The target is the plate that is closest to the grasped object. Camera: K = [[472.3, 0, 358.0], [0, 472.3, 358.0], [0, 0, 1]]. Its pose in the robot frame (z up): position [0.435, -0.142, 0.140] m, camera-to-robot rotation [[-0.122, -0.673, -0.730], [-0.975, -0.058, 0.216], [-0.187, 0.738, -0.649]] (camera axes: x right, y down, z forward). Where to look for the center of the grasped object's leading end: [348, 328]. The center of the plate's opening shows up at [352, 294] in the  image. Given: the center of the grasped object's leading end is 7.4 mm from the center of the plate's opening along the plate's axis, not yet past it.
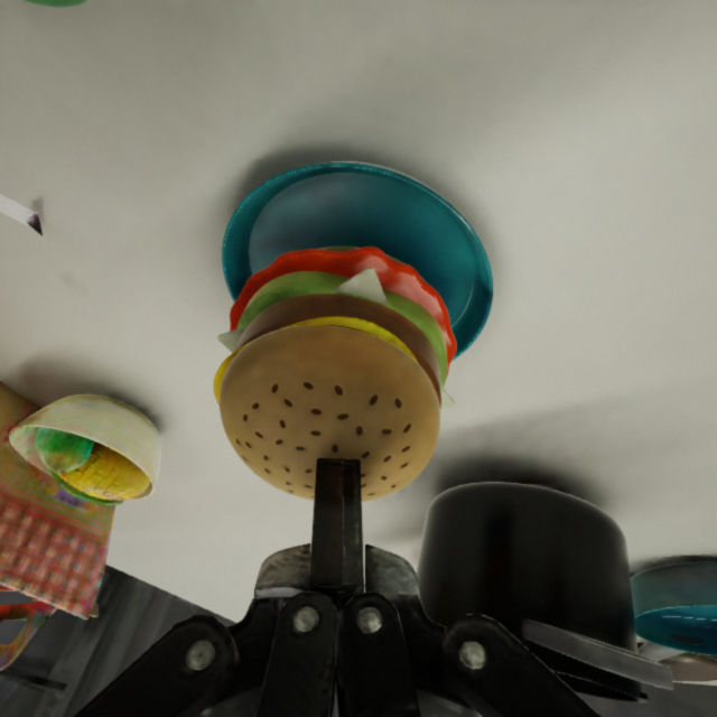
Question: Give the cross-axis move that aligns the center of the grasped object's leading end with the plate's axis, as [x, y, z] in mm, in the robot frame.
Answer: [10.1, -1.3, 0.0]
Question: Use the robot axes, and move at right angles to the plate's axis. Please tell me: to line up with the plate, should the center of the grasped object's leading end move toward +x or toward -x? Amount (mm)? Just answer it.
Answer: 10.1 mm +x
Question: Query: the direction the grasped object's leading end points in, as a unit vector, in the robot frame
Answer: [-0.13, 0.11, -0.99]
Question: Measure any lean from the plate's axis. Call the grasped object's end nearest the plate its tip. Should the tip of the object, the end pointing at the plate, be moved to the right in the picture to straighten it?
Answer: Yes
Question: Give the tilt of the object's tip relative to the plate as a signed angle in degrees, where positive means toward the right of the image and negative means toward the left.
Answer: -3°
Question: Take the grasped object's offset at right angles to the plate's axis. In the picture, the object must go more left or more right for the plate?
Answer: More left
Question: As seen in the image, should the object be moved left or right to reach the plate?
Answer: Left
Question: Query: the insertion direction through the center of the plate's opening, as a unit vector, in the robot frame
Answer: [0.00, 0.00, -1.00]
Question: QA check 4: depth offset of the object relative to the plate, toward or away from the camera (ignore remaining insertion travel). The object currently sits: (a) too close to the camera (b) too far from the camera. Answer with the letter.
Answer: b
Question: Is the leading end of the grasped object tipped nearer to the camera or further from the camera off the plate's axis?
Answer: Further
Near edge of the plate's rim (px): [386, 174]
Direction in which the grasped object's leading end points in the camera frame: [0.10, -0.64, 0.76]
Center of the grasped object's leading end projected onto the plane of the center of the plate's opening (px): [352, 315]
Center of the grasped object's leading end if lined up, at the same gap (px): [348, 308]
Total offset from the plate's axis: 10.2 mm
